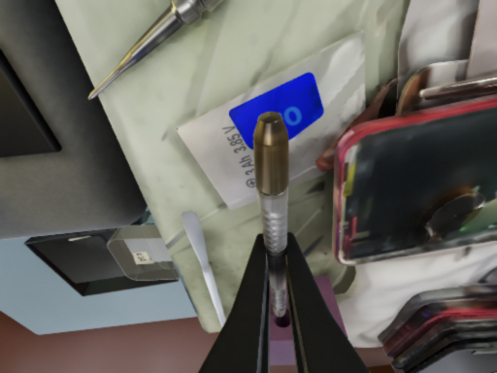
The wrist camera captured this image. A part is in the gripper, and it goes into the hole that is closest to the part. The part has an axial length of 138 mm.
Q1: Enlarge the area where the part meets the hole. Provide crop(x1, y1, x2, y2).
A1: crop(250, 250, 350, 350)
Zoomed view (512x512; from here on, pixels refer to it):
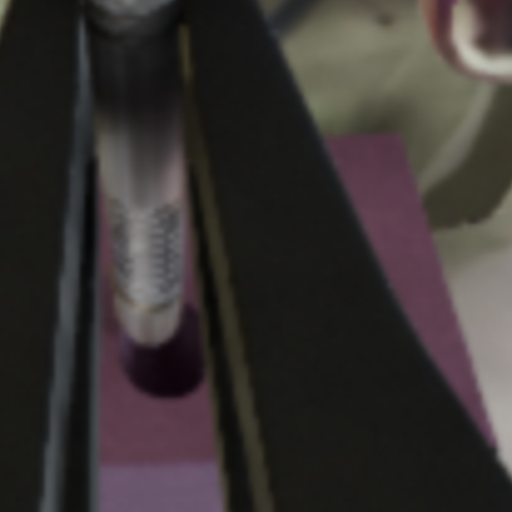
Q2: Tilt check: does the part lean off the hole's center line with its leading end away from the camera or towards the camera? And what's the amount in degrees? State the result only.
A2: 11° away
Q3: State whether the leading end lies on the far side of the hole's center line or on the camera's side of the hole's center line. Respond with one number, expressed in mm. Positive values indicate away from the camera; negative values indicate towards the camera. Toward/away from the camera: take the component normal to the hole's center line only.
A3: 1.8
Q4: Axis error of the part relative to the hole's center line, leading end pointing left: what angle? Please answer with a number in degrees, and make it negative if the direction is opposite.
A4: 1
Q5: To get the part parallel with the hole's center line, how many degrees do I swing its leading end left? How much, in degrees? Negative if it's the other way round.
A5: -1
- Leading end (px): (149, 320)
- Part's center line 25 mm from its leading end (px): (146, 260)
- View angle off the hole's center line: 23°
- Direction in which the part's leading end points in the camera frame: [0.12, 0.67, 0.73]
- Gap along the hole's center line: 2.9 mm
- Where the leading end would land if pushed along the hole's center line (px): (150, 331)
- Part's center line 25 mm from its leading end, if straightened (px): (138, 214)
